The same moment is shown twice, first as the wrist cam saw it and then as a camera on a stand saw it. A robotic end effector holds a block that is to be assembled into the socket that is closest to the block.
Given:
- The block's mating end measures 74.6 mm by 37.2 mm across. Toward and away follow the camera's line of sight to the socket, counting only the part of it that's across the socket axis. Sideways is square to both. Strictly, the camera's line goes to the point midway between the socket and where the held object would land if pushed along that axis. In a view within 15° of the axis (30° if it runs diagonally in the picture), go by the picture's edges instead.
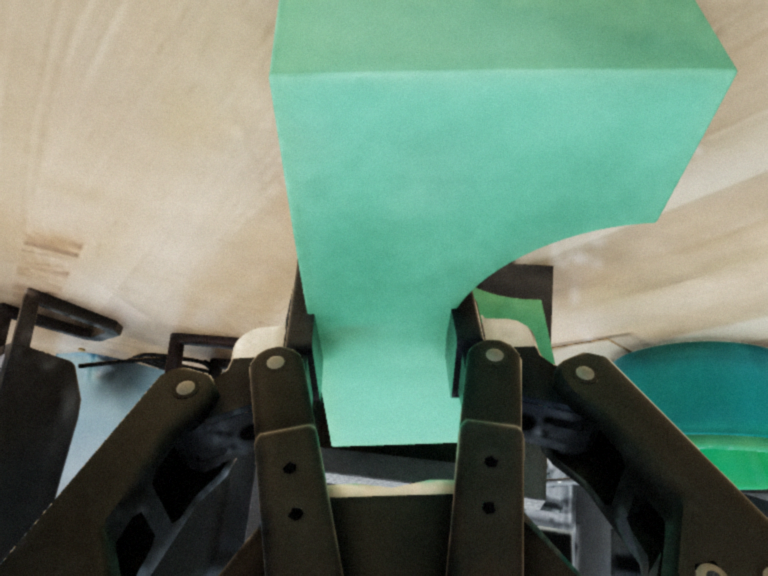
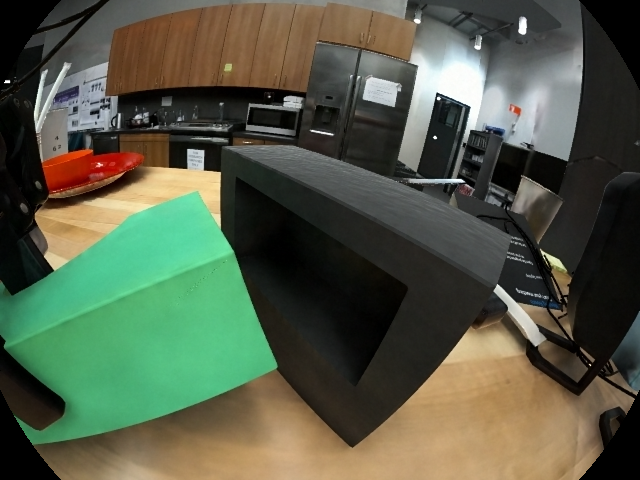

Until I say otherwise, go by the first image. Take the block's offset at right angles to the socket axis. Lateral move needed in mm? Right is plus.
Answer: -12.8 mm

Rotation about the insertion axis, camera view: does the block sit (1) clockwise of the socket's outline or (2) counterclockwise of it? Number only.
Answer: 2

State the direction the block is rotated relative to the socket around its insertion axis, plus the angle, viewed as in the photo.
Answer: counterclockwise, 11°

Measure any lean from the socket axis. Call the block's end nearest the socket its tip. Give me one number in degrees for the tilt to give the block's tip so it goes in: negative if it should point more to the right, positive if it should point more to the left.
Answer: -14°

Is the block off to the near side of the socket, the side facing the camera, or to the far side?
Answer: near

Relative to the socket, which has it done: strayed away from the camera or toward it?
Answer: toward

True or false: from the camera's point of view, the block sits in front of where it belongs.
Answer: True

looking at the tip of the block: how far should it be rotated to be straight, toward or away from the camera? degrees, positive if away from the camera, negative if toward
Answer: +6°

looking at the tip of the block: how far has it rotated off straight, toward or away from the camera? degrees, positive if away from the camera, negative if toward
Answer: -6°

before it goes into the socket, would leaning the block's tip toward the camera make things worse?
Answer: yes
